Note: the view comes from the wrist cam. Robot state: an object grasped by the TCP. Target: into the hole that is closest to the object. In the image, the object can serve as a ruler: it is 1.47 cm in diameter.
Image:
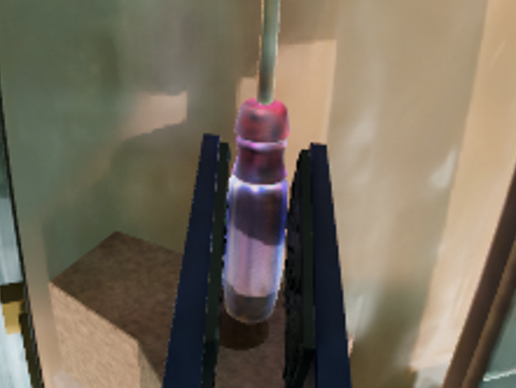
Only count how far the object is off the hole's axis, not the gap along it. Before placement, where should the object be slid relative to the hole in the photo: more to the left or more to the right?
It should be slid more to the left.
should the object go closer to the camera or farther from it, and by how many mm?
closer to the camera, 5.6 mm
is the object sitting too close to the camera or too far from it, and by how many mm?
too far from the camera, 5.6 mm
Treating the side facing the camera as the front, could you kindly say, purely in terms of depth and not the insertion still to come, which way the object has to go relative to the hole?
Toward the front
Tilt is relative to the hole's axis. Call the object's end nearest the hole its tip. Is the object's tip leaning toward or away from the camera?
It's leaning toward the camera.
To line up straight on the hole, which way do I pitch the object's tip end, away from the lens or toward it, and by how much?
Away from the lens, 8.0°
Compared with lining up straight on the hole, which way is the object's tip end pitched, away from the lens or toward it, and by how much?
Toward the lens, 8.0°
